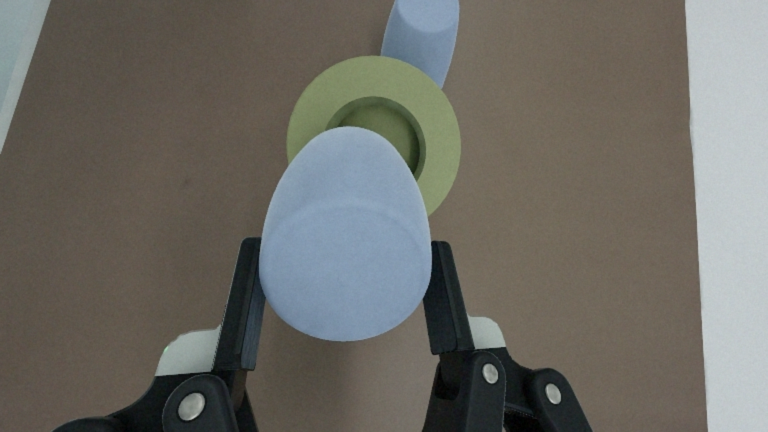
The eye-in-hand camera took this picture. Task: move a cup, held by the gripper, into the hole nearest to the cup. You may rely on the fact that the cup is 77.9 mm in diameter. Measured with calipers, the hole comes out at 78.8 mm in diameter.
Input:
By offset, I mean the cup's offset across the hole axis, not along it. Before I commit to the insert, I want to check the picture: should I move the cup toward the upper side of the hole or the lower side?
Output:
Move it toward the upper side in the picture.
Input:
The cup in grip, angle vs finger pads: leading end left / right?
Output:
right
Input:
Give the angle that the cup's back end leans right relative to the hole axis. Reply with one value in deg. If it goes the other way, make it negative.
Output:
+6
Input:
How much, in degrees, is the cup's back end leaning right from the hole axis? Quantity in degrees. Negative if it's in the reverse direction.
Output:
+6
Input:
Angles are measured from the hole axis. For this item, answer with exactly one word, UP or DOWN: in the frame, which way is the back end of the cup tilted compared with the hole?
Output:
DOWN
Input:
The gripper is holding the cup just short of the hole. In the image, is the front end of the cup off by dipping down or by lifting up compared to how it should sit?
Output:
up
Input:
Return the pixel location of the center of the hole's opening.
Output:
x=373, y=153
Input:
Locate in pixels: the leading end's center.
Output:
x=351, y=186
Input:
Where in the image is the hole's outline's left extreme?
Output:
x=321, y=153
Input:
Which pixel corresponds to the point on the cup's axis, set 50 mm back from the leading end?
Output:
x=350, y=213
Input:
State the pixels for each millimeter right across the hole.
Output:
1.3
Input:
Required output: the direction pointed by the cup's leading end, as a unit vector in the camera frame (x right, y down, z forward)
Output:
[-0.11, -0.38, 0.92]
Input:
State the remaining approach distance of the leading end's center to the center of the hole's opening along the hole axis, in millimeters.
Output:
Hard to tell from nearly end-on: about 14 to 35 mm. A side view would settle it.
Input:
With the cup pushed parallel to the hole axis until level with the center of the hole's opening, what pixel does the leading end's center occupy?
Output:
x=355, y=182
